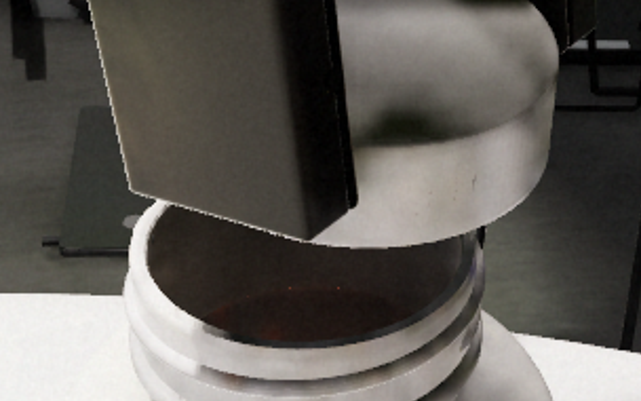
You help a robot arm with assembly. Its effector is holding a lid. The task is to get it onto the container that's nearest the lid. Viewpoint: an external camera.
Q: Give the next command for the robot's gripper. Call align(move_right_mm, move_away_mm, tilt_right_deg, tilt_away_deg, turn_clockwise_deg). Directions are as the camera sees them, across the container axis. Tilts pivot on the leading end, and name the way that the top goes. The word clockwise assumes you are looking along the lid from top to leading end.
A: align(-5.3, -6.7, -3, 2, 0)
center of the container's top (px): (304, 241)
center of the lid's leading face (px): (354, 128)
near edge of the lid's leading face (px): (359, 249)
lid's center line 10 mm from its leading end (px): (359, 43)
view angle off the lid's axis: 56°
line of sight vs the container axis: 54°
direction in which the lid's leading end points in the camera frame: [-0.14, 0.77, 0.63]
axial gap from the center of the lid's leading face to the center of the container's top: 9.3 mm
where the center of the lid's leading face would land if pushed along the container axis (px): (355, 203)
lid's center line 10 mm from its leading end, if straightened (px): (354, 41)
